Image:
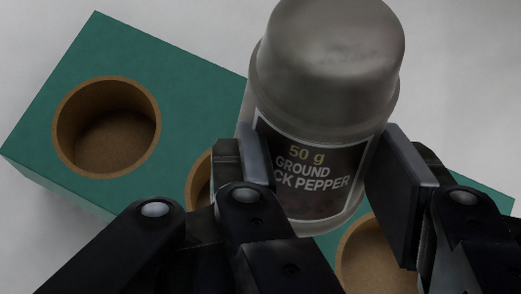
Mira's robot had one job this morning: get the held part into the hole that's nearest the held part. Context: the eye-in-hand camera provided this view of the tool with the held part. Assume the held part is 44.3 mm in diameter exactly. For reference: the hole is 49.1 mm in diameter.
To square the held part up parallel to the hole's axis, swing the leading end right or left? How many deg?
right, 4°
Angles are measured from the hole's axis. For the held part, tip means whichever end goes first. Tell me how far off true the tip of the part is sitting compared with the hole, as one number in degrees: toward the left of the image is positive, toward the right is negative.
4°
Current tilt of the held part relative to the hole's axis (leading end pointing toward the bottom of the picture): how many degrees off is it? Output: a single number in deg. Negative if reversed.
12
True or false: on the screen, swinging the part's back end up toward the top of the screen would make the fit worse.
True
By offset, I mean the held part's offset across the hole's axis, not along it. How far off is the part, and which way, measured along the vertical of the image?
15.8 mm toward the bottom
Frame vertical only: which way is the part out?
Toward the bottom
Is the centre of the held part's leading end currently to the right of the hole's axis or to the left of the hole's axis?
right
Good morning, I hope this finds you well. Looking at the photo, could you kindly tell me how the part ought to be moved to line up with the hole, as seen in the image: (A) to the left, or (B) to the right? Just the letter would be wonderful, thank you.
A
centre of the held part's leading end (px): (294, 172)
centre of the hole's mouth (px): (243, 193)
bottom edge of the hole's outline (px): (244, 248)
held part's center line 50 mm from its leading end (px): (323, 75)
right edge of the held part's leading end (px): (363, 173)
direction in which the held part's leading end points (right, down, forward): [-0.03, 0.60, 0.80]
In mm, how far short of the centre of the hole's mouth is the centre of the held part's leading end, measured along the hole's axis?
Unclear when looking along the axis: about 82 to 111 mm. A look from the side would settle it.
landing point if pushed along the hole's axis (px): (276, 227)
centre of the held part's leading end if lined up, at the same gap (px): (247, 126)
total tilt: 13°
